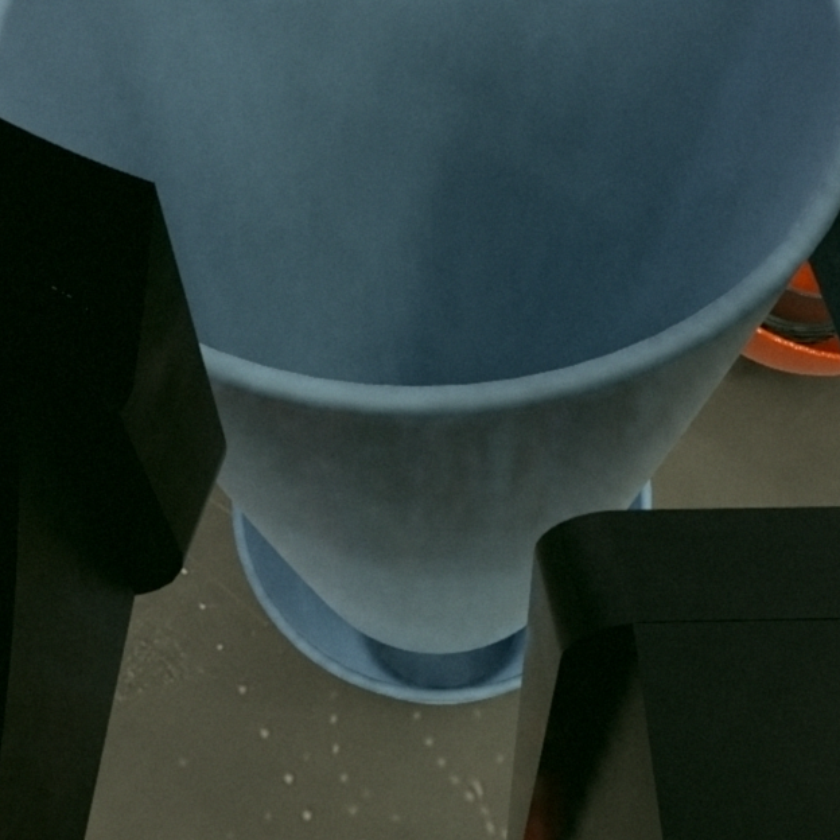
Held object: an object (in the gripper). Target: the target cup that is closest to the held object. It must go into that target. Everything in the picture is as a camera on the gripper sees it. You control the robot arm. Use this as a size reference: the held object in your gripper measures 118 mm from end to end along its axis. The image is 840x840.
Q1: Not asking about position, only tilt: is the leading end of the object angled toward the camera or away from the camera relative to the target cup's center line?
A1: Toward
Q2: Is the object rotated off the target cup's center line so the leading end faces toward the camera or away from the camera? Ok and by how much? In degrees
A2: Toward, 5 deg
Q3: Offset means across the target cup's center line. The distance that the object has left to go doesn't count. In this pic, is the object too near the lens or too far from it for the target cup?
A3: Too near
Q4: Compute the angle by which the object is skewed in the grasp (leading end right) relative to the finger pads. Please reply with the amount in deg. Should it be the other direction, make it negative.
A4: 0
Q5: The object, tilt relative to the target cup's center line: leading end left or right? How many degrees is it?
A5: 0 deg
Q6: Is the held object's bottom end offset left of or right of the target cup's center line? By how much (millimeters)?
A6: Left, 1 mm
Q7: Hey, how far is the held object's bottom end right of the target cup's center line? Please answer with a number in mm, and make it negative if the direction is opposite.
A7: -1
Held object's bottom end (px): (439, 515)
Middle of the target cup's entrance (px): (442, 484)
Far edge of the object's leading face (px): (439, 393)
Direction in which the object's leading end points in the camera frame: [-0.01, 0.46, 0.89]
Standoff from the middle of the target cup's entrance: 4 mm
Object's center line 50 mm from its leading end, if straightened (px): (438, 416)
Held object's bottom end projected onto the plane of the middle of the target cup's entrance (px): (440, 521)
